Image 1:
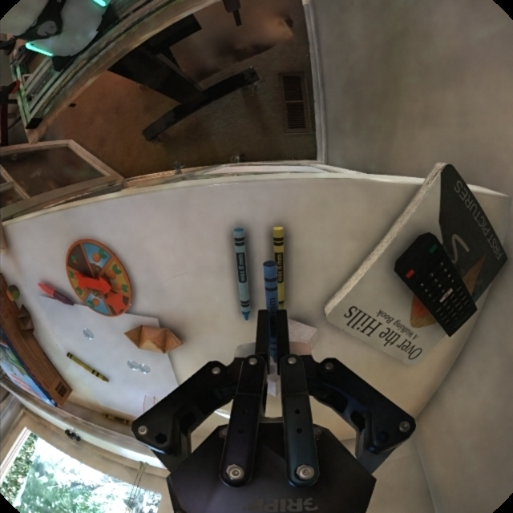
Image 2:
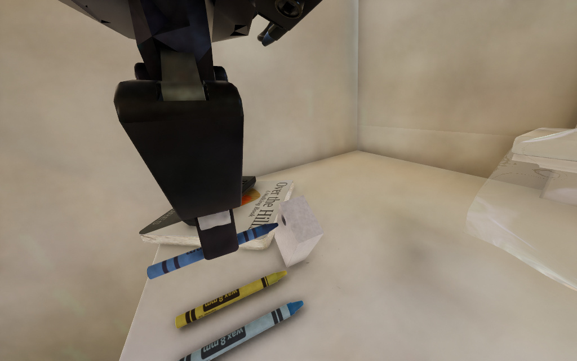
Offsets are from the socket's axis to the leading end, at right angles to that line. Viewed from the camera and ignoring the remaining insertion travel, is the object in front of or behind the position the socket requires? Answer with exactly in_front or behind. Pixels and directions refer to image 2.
behind

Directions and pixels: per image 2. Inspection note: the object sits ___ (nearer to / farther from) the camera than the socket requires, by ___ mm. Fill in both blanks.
Farther from, 5.5 mm

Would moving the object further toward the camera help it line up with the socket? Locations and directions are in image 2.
Yes

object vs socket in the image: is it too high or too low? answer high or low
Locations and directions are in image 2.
low
